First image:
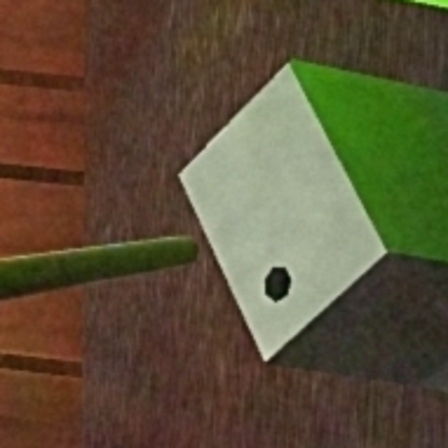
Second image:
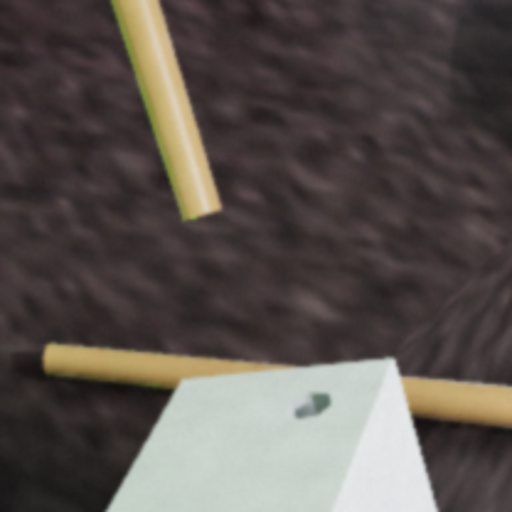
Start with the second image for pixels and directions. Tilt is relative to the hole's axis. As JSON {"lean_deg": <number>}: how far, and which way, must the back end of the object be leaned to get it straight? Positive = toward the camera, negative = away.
{"lean_deg": 24}
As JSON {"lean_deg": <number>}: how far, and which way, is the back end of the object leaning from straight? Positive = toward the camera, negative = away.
{"lean_deg": -24}
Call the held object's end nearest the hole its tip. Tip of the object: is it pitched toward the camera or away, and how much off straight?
Toward, 24°
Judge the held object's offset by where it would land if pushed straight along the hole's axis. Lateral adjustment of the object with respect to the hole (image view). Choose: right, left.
Right
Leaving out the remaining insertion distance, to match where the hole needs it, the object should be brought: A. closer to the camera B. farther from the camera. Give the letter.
A
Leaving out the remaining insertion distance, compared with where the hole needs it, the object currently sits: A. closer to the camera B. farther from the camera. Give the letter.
B
